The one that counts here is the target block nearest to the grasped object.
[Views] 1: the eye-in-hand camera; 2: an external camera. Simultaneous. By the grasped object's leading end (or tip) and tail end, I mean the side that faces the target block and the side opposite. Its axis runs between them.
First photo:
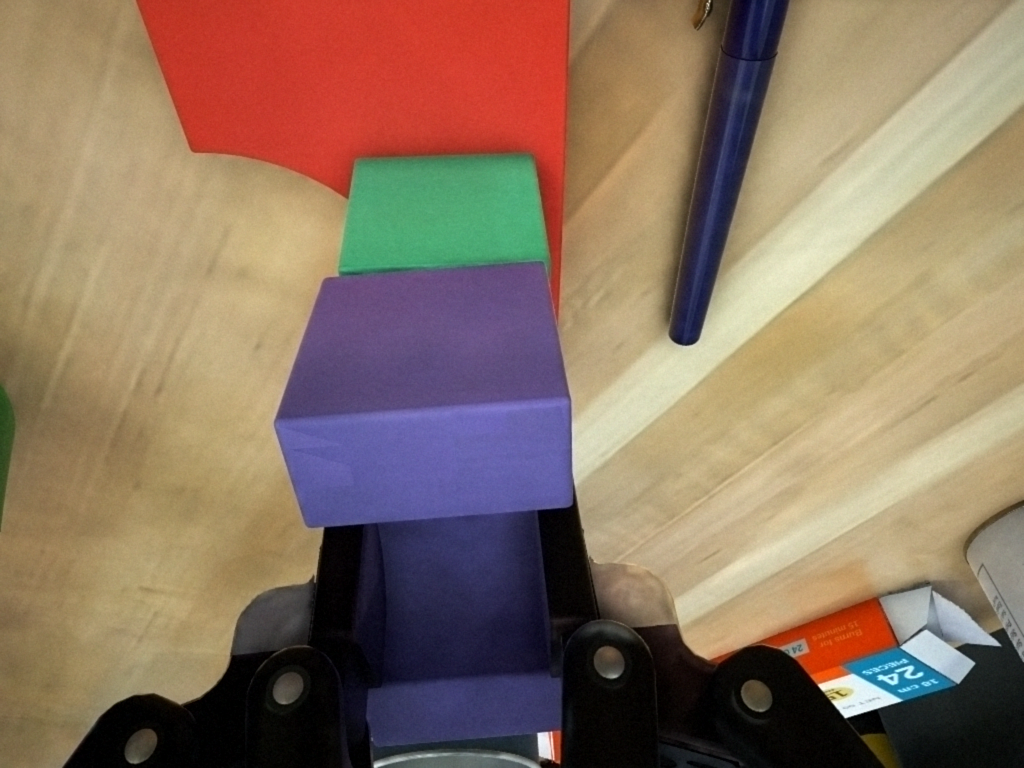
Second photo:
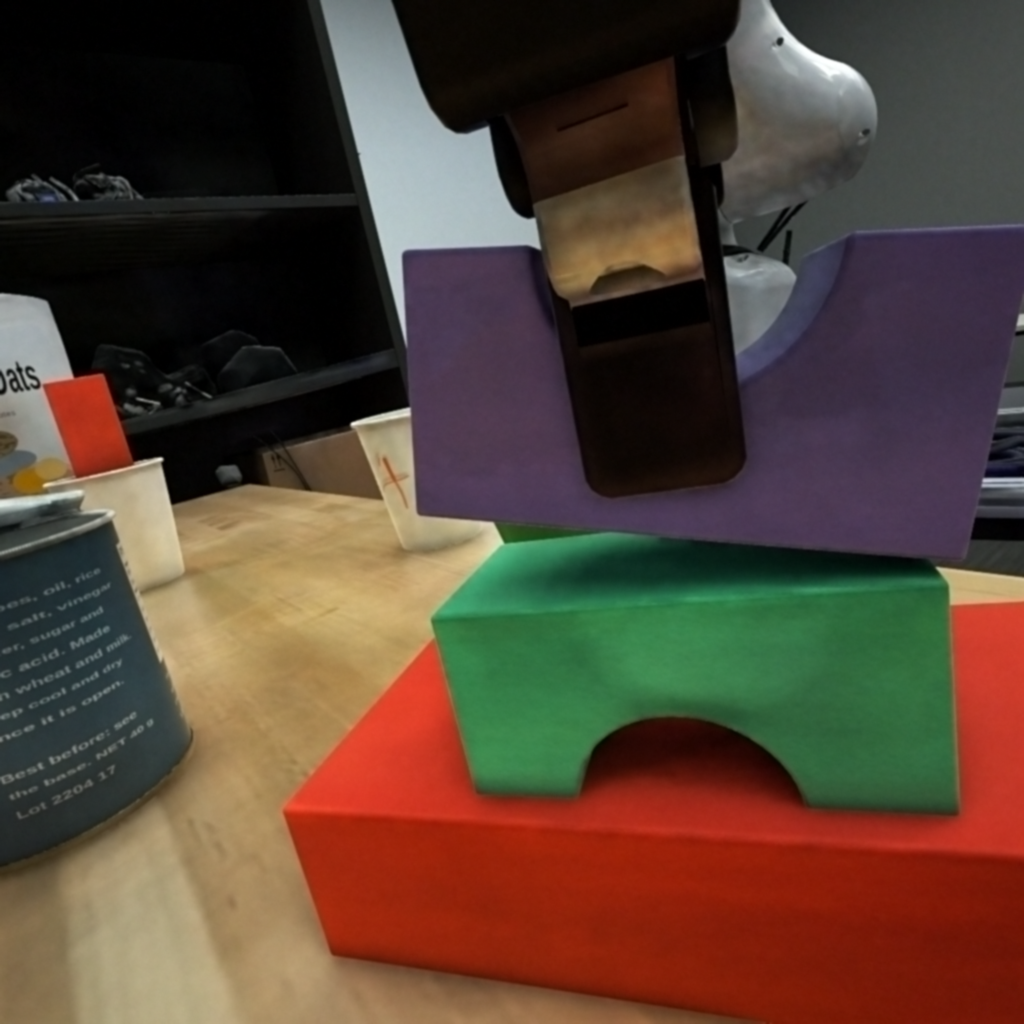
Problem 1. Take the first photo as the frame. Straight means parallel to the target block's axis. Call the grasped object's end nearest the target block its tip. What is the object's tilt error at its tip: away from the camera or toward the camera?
The tip is off by 11.8° away from the camera.
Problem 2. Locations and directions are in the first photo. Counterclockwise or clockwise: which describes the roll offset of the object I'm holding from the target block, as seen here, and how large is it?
Counterclockwise, 1.7°.
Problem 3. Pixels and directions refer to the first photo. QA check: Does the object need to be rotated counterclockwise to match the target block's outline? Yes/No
No
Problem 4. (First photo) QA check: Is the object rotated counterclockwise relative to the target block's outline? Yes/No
Yes
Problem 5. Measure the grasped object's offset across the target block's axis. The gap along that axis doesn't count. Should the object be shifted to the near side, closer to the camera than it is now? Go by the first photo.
No
